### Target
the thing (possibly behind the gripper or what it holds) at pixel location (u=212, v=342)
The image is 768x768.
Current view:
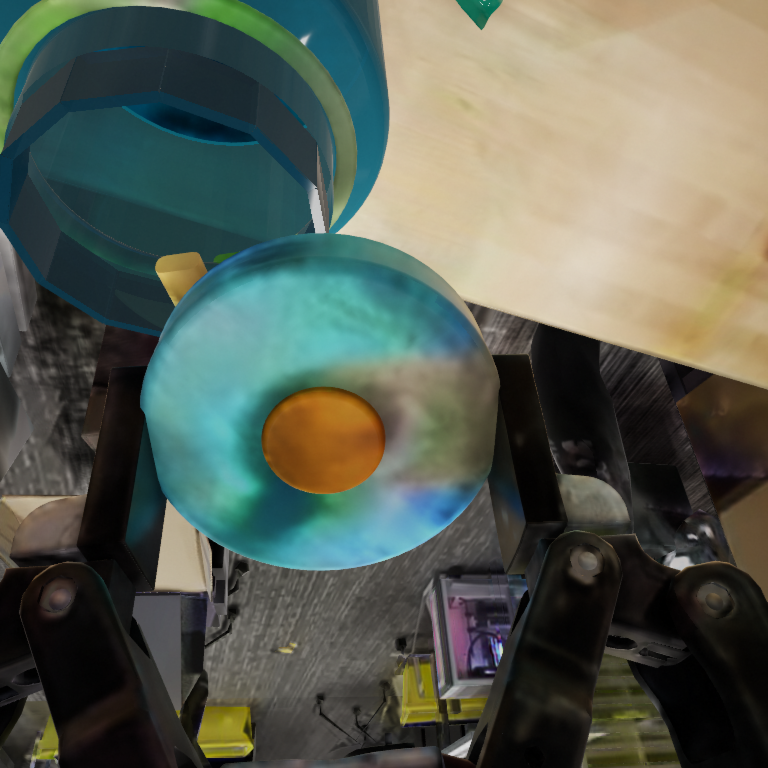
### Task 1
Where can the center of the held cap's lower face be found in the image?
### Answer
[324, 394]
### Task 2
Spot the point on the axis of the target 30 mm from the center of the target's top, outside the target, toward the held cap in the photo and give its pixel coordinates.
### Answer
[200, 459]
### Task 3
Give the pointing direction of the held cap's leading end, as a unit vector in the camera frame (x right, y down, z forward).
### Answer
[-0.08, -0.45, 0.89]
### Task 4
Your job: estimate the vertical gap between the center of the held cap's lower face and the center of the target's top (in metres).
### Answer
0.0163 m
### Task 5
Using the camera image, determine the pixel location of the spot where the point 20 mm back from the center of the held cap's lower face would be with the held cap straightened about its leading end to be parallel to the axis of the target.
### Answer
[325, 479]
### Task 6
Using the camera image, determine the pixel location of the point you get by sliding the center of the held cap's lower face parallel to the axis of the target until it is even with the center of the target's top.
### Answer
[323, 335]
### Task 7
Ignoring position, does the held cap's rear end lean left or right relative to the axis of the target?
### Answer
Left
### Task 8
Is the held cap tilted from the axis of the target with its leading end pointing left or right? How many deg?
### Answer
Right, 2 deg
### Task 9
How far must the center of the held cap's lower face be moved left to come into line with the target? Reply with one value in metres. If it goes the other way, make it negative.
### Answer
0.0242
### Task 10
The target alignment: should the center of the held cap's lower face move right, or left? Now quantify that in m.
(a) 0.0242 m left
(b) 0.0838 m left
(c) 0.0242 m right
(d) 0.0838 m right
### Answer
a
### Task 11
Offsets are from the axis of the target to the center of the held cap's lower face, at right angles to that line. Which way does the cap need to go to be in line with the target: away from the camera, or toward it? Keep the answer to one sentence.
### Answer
It needs to go away from the camera.
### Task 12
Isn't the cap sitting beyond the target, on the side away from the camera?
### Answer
No
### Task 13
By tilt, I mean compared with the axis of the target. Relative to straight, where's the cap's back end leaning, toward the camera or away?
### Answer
It's leaning toward the camera.
